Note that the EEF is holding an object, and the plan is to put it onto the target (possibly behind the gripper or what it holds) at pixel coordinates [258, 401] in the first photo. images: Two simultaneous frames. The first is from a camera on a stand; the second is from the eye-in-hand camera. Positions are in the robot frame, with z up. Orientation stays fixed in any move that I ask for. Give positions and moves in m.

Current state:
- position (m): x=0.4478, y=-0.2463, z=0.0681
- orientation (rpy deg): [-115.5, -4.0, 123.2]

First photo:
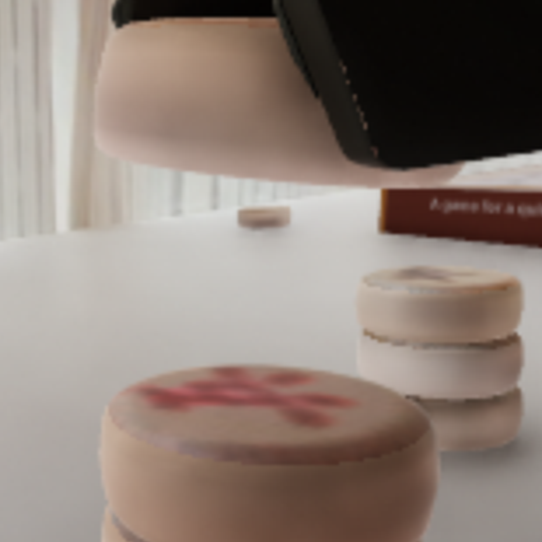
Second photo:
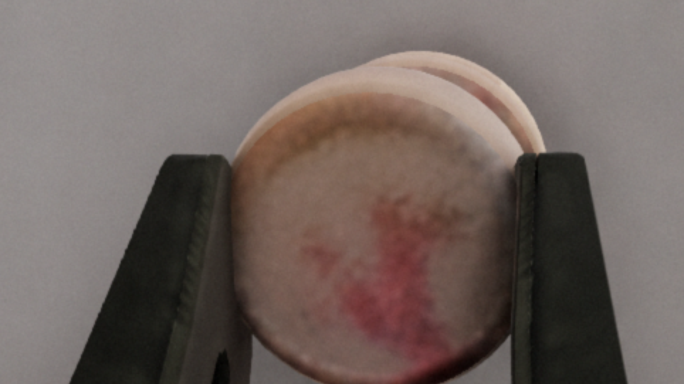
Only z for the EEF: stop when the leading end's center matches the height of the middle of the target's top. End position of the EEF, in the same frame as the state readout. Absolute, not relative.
x=0.4478, y=-0.2463, z=0.0483
